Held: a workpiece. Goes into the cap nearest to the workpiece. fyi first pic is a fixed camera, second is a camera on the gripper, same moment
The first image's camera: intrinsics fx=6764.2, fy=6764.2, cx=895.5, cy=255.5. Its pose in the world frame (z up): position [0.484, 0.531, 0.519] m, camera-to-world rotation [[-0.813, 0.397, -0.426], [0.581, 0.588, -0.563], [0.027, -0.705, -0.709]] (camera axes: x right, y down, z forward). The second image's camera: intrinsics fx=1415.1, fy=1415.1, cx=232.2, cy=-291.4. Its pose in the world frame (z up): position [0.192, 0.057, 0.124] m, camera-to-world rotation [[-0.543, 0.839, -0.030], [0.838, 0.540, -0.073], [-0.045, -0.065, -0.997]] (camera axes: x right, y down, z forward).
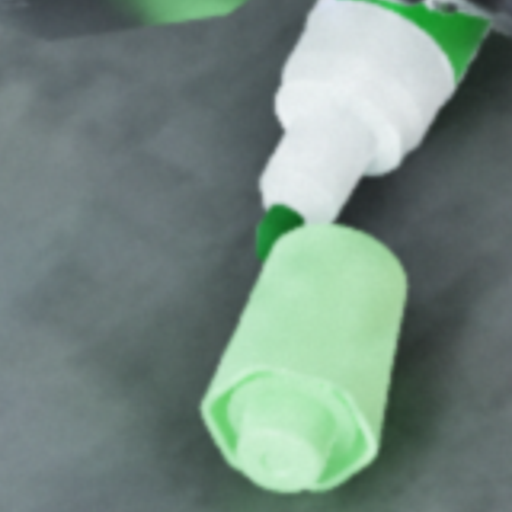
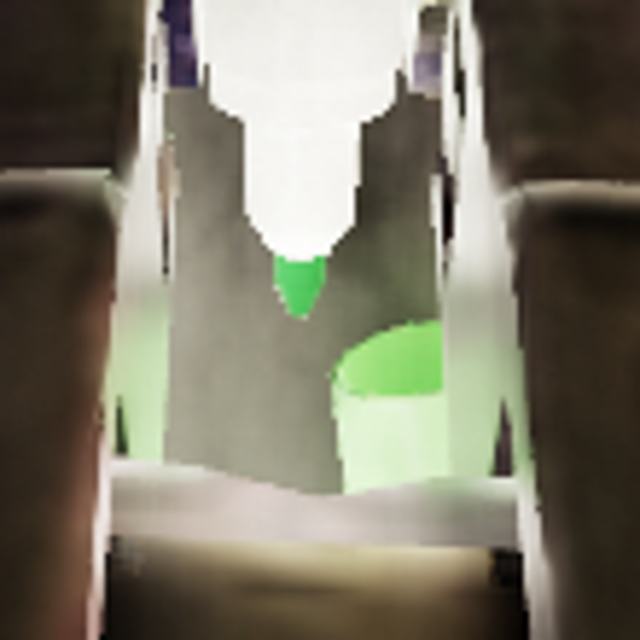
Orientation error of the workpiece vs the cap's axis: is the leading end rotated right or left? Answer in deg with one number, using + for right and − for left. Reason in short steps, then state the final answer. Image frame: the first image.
Leading end at (263, 258)
30 mm back along its center line: (380, 56)
If it were straight, that would be at (324, 69)
The difference has a component of 48.5 px right
At about 9.07 px/mm, that's 48.5 / 9.07 = 5.3 mm
Its rear end leans asin(5.3 / 30) = 10° that way, so its leading end points left
Final answer: -10
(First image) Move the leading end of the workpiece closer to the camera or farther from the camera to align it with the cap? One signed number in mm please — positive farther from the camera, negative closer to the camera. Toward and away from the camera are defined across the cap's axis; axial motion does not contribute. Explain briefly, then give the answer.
The first image: leading end at (263, 258), cap at (337, 274)
The second image: leading end at (299, 313), cap at (420, 357)
Let g be the gap along the axis, d the offset away from the first image's camera, and s the offset to the right in the first image
s ≈ -8.1 mm
In the first image it looks -0.7 mm out along the axis: 0.73 g - 0.68 d - 0.01 s = -0.7
In the second image it looks 5.2 mm out along the axis: 0.93 g + 0.35 d + 0.09 s = 5.2
Solving: g = 4.2 mm, d = 5.7 mm
Final answer: -5.7
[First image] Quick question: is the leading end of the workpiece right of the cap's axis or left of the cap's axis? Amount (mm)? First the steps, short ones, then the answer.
Leading end at (263, 258), cap at (337, 274)
Gap along the axis ≈ 4.2 mm
Pushed straight in, it lands at (254, 285)
Its miss has a component of 75.9 px left
Scale that way ≈ 9.36 px/mm
Offset = 75.9 / 9.36 = 8.1 mm
Final answer: Left, 8.1 mm
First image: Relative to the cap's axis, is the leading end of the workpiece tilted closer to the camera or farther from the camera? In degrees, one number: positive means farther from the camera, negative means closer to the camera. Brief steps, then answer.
Leading end at (263, 258)
30 mm back along its center line: (380, 56)
If it were straight, that would be at (324, 69)
The difference has a component of 35.7 px closer to the camera
At about 6.35 px/mm, that's 35.7 / 6.35 = 5.6 mm
Its rear end leans asin(5.6 / 30) = 11° that way, so its leading end points farther from the camera
Final answer: 11
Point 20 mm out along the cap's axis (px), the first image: (378, 146)
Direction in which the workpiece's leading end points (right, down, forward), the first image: [-0.38, 0.74, -0.56]
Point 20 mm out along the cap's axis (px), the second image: (367, 117)
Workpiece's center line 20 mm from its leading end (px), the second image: (301, 84)
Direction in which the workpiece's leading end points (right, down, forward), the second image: [0.00, 1.00, 0.08]
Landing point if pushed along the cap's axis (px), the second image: (310, 363)
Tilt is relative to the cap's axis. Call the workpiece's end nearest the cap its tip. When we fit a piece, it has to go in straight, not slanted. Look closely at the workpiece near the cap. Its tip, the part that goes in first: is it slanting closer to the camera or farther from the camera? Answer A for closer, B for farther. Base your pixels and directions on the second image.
B
